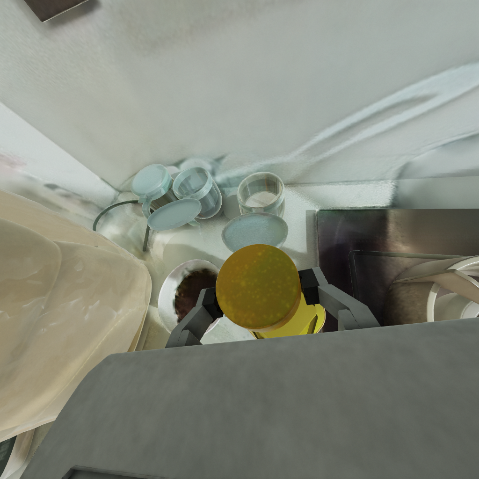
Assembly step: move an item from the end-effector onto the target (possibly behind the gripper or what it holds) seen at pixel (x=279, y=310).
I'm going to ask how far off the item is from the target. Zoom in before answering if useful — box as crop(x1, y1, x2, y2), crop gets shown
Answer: crop(170, 170, 390, 390)
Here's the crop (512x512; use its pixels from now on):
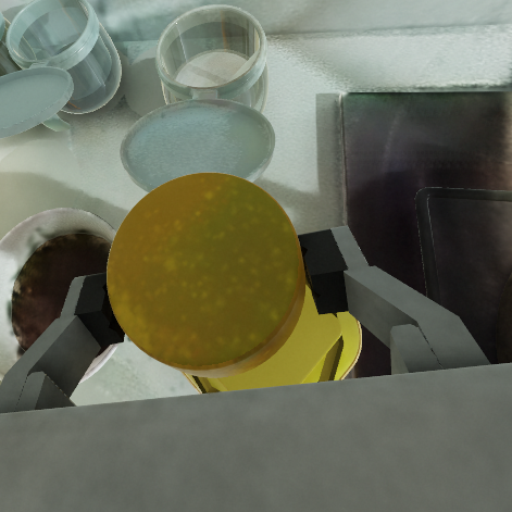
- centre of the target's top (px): [254, 326]
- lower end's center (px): [210, 275]
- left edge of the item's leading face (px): [128, 280]
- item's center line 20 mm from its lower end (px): [195, 255]
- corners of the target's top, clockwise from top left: [247, 238], [349, 327], [263, 433], [168, 324]
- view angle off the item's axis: 21°
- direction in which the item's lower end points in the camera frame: [0.34, 0.54, 0.77]
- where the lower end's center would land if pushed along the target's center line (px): [212, 278]
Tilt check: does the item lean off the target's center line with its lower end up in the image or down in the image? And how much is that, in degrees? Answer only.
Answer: down, 10°
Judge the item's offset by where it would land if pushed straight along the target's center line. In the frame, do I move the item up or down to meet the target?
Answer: down
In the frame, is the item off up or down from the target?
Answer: up
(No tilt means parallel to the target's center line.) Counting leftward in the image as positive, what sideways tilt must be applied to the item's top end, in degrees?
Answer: -7°
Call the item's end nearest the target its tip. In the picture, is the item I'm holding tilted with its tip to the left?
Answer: No
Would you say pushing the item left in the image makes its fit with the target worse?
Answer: Yes
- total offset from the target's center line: 21.0 mm
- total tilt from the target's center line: 12°
